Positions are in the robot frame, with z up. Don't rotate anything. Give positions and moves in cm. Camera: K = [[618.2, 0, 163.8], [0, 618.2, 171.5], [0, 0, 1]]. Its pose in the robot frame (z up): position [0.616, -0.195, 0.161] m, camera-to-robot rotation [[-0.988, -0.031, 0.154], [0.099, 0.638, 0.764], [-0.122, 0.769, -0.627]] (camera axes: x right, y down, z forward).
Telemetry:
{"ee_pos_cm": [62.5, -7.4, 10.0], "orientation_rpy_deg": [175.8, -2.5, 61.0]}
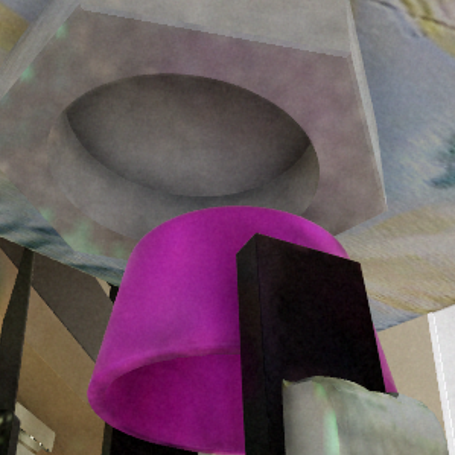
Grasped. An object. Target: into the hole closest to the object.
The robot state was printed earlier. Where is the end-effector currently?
[62.5, -7.4, 10.0]
